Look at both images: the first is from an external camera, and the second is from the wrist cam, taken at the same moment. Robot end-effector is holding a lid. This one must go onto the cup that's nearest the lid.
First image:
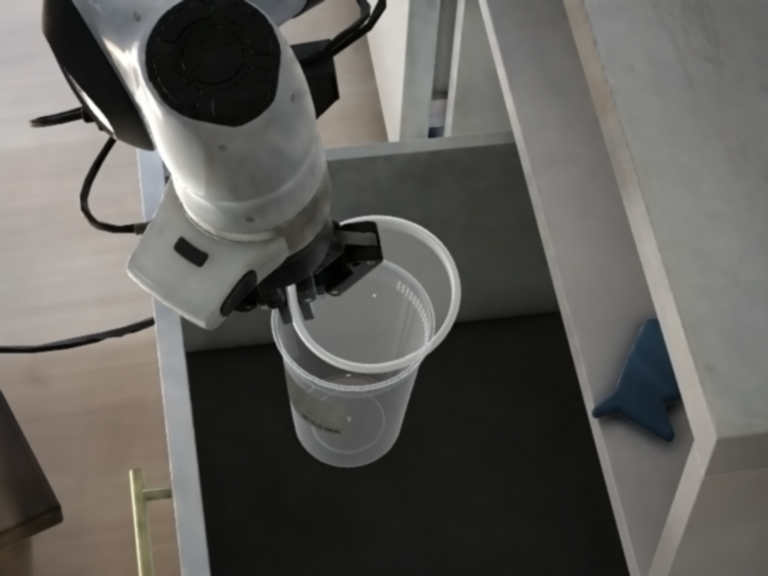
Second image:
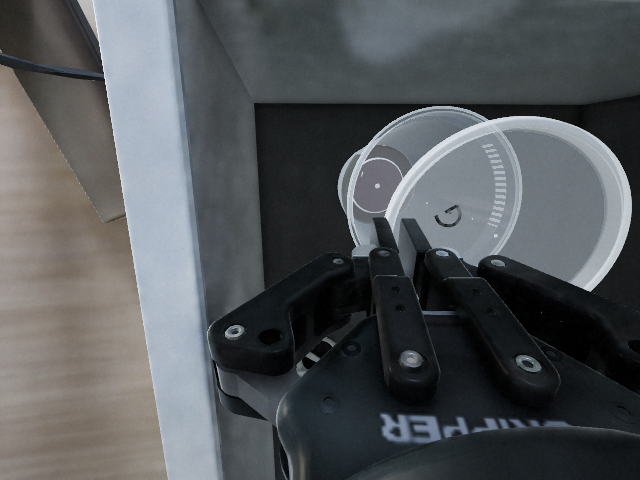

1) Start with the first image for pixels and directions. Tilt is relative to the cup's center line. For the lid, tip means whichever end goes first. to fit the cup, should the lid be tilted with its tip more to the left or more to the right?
left

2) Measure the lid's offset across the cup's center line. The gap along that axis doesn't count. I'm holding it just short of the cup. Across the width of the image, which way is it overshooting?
To the right.

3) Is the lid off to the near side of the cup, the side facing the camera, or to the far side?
near

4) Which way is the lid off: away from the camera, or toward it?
toward

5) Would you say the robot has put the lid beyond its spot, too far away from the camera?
No

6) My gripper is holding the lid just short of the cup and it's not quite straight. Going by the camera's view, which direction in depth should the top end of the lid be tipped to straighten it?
Away from the camera

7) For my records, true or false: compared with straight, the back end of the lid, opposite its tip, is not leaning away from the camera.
True
